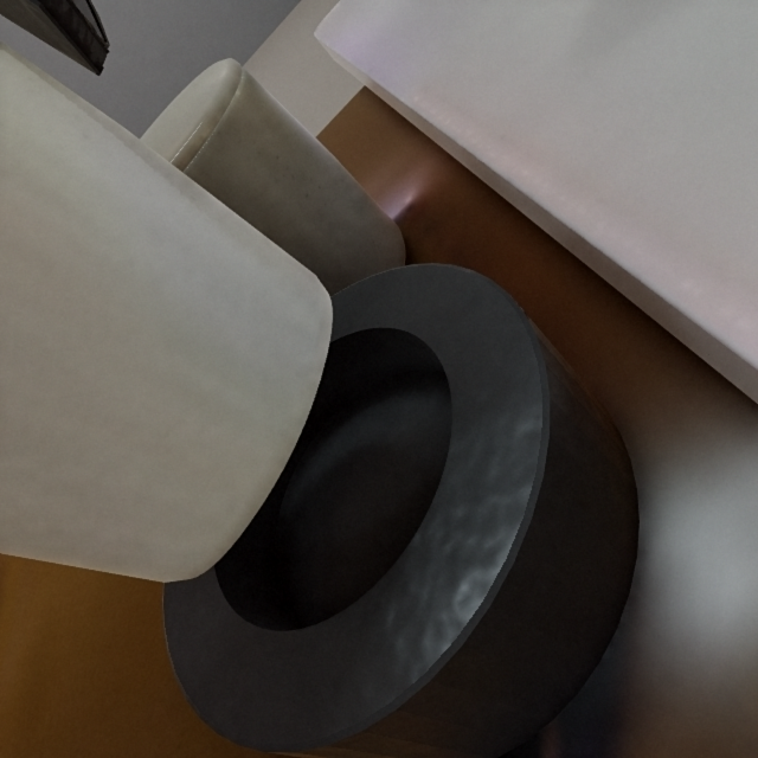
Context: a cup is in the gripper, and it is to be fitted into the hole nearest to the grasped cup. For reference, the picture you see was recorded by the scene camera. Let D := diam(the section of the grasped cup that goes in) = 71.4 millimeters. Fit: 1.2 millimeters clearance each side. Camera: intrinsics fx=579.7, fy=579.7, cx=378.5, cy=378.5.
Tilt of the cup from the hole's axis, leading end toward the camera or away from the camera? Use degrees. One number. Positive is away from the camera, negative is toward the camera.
-13

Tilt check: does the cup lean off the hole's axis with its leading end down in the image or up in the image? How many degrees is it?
up, 6°

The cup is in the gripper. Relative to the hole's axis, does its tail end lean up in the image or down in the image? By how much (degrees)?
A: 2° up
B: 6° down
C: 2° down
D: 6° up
B
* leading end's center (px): (251, 424)
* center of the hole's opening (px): (318, 461)
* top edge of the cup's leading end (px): (318, 289)
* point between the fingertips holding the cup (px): (10, 330)
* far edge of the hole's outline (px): (250, 422)
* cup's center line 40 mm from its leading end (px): (56, 336)
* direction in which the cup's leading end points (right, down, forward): [0.79, 0.44, 0.42]
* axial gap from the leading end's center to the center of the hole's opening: 20.0 mm
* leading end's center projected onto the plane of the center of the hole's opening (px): (316, 463)
